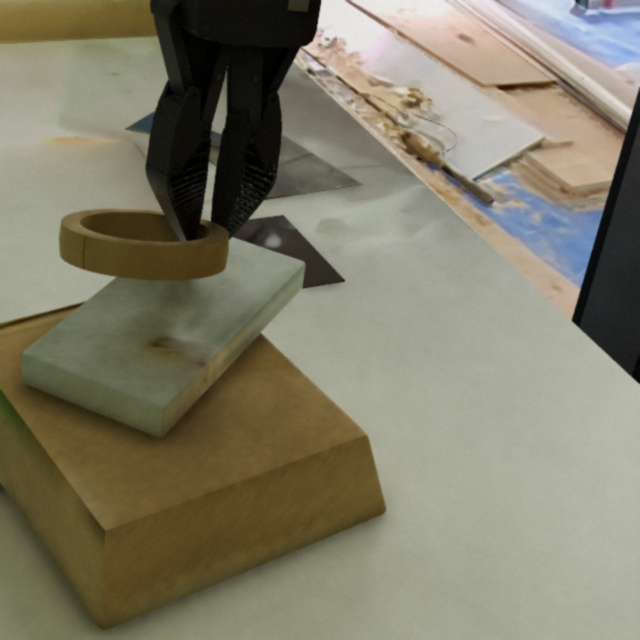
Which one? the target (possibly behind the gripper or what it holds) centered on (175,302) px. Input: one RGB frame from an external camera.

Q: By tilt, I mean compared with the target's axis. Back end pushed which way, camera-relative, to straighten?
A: Toward the camera.
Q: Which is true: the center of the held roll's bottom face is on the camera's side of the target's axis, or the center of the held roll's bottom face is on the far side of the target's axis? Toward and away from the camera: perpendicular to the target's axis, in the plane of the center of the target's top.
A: Far side
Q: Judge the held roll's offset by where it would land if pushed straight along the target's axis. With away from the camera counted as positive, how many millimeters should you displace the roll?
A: -8.5 mm
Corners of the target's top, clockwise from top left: (20, 351), (185, 219), (306, 260), (163, 407)
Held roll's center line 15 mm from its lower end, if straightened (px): (144, 237)
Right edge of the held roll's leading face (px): (226, 265)
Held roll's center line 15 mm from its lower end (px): (145, 234)
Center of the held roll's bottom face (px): (143, 259)
